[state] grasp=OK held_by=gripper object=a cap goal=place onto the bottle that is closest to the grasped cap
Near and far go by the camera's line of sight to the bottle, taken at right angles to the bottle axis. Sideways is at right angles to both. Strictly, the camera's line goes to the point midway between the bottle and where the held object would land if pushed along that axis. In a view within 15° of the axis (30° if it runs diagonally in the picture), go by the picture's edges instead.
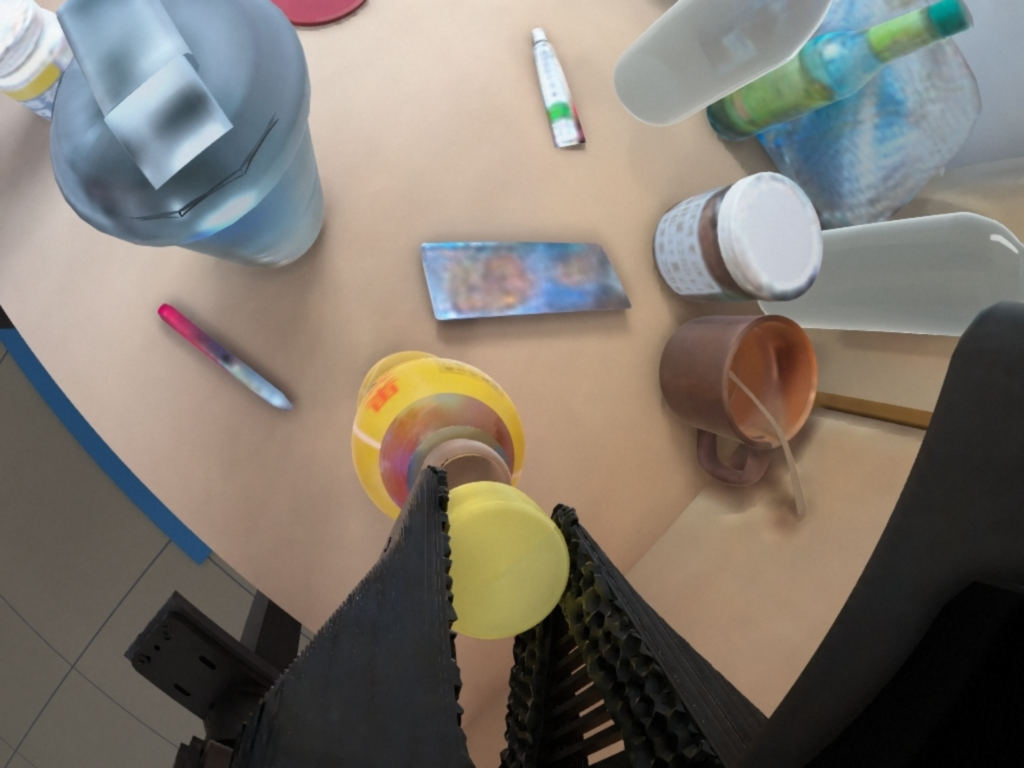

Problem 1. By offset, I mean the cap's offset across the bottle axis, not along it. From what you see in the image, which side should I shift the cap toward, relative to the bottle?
The right

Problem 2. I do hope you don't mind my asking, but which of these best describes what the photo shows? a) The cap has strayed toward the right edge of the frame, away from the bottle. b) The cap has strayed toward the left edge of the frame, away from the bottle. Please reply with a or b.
b

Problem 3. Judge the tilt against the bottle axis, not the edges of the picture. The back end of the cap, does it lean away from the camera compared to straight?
No
